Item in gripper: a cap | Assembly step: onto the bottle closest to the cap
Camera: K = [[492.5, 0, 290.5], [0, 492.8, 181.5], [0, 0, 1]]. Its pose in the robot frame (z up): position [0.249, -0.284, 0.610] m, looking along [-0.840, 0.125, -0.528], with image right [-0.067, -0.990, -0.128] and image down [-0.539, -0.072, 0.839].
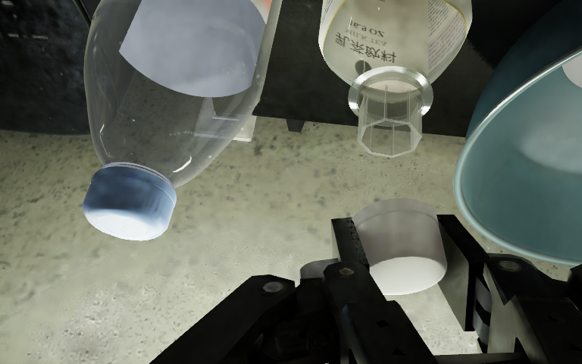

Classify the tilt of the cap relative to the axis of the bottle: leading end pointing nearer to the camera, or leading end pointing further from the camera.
further
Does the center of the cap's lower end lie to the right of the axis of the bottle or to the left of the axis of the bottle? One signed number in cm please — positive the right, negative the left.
+0.20
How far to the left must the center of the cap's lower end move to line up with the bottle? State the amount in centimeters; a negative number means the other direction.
+0.20
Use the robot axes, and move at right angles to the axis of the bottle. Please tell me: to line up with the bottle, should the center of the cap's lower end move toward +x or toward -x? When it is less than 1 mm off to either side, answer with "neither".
neither
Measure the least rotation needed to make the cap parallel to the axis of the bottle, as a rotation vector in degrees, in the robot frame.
[-9, -6, 0]
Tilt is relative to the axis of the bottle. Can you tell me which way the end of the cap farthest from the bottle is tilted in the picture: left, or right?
Right
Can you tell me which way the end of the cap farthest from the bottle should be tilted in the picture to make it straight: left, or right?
Left
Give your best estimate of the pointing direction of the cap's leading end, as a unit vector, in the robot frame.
[-0.10, 0.16, -0.98]
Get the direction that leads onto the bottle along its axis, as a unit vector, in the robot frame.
[0.00, 0.00, -1.00]
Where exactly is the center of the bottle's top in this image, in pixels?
[388, 139]
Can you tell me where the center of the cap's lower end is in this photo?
[392, 223]
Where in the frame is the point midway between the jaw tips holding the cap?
[391, 243]
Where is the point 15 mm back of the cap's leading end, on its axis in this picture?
[399, 262]
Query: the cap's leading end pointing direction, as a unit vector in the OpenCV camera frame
[-0.02, -0.78, 0.62]
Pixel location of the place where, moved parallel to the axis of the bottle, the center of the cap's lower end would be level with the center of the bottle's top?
[394, 139]
